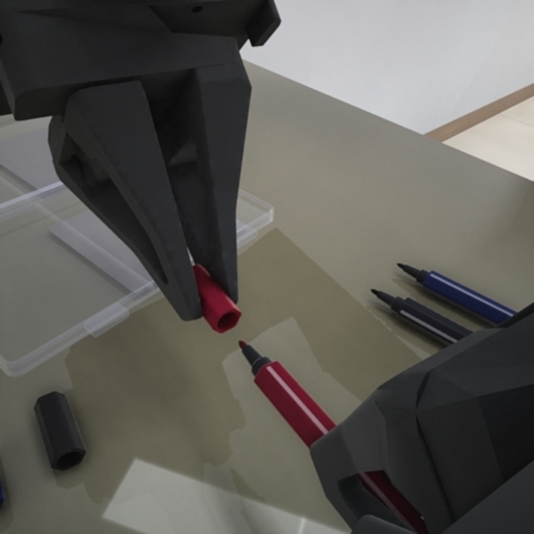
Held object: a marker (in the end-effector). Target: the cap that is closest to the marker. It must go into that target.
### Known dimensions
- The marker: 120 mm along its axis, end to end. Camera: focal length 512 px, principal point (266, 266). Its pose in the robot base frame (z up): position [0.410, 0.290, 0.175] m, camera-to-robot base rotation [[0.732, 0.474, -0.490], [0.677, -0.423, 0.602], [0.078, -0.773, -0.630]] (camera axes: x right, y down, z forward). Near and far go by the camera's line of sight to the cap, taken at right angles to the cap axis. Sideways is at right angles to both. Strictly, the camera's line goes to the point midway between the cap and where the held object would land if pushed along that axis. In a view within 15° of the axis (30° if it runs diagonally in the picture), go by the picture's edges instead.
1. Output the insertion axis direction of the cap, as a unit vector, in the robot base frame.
[-0.97, 0.24, 0.03]
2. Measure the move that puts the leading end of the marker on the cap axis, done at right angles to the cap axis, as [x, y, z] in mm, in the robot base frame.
[0.0, -0.3, 2.5]
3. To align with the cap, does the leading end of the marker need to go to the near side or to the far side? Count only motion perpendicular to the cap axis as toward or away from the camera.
near side
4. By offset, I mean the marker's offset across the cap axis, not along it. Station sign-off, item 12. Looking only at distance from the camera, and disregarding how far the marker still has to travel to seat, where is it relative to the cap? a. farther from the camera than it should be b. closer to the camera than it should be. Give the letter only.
a
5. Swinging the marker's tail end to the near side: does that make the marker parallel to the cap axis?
no
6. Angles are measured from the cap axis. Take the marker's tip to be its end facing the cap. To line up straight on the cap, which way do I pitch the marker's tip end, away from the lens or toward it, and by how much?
Toward the lens, 6°
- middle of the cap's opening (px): (227, 321)
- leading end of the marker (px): (239, 340)
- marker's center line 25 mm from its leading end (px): (281, 389)
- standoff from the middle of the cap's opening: 7.6 mm
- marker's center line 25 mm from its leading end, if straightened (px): (281, 395)
